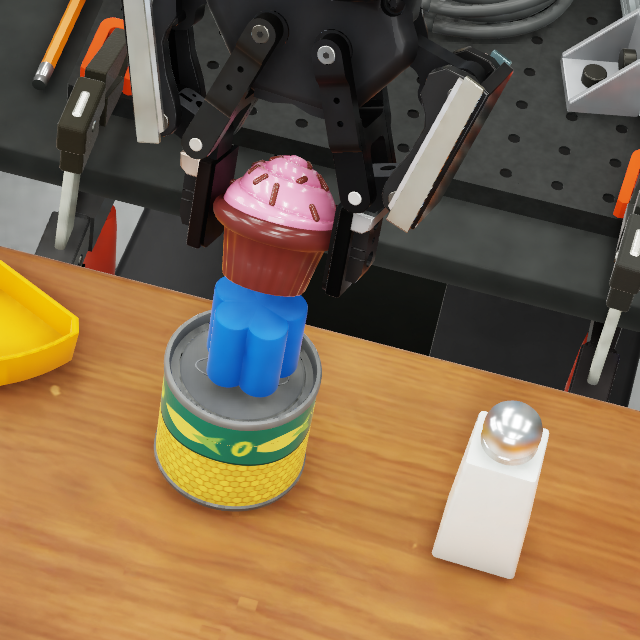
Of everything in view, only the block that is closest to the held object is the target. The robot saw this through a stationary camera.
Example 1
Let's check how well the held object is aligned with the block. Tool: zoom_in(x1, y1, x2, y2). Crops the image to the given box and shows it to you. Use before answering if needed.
zoom_in(110, 80, 400, 370)
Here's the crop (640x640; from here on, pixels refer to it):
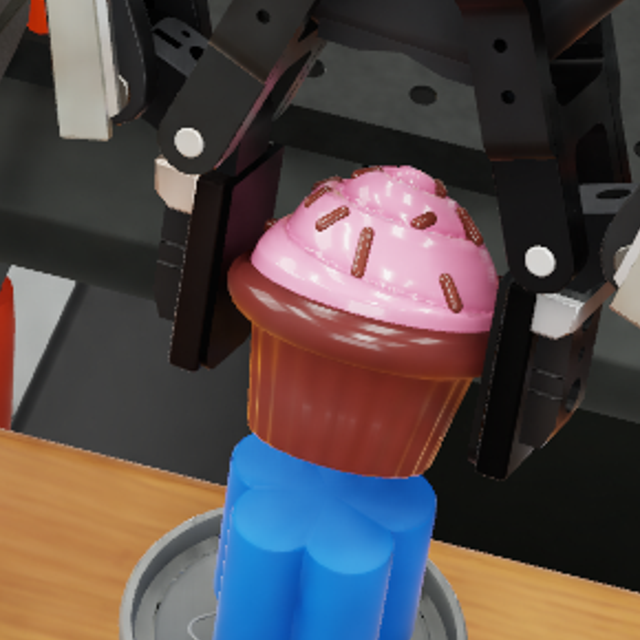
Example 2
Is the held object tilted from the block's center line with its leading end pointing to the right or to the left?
left
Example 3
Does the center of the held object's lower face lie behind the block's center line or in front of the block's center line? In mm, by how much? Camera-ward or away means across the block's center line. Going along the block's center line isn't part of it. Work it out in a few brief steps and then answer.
Leading end at (337, 446), block at (328, 491)
Gap along the axis ≈ 11.8 mm
Pushed straight on, it lands at (330, 491)
Its miss has a component of 0.2 px away from the viewer
Scale that way ≈ 4.14 px/mm
Offset = 0.2 / 4.14 = 0.0 mm
So: 0.0 mm
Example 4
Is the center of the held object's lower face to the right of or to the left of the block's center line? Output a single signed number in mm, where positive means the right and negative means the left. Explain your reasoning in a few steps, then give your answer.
Leading end at (337, 446), block at (328, 491)
Gap along the axis ≈ 11.8 mm
Pushed straight on, it lands at (330, 491)
Its miss has a component of 1.9 px to the right
Scale that way ≈ 5.62 px/mm
Offset = 1.9 / 5.62 = 0.3 mm
So: +0.3
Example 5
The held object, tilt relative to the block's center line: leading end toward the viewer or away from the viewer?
toward
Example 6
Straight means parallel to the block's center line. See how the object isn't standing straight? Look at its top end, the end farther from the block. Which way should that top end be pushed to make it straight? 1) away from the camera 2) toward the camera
2
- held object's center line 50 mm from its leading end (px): (406, 177)
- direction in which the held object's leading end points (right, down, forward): [-0.25, 0.93, 0.26]
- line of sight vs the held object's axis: 75°
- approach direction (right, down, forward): [-0.13, 0.66, 0.74]
